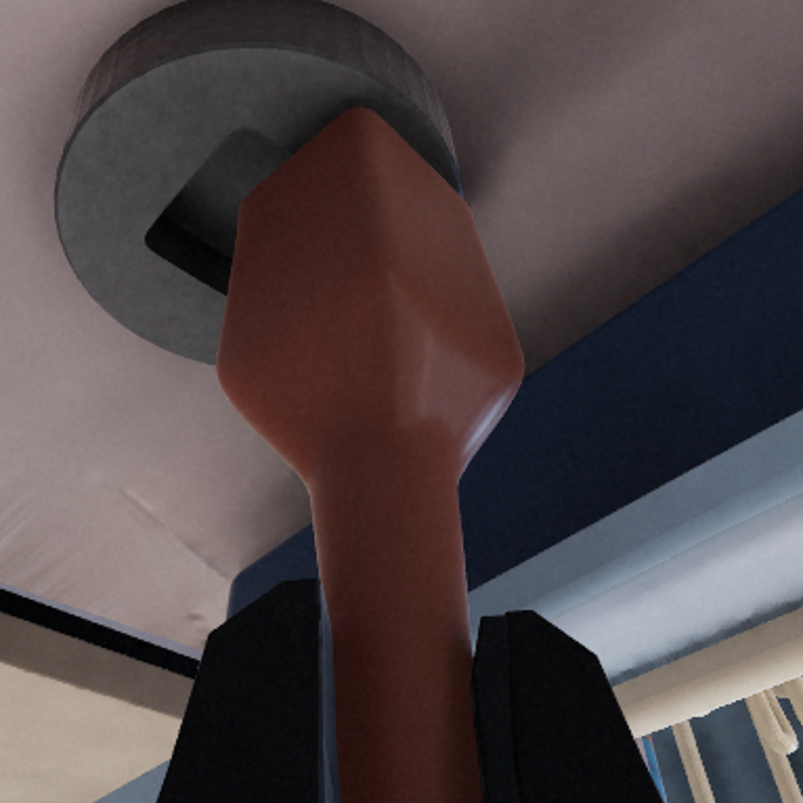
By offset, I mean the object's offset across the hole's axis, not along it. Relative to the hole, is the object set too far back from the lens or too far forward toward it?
Too far forward toward the lens, 7 mm.
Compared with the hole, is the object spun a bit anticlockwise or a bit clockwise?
clockwise
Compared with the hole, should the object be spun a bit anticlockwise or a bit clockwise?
anticlockwise
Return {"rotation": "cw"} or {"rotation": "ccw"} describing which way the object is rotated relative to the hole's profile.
{"rotation": "cw"}
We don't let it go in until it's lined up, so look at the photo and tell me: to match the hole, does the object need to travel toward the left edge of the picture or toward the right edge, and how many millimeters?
Toward the left edge, 17 mm
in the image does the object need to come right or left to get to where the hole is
left
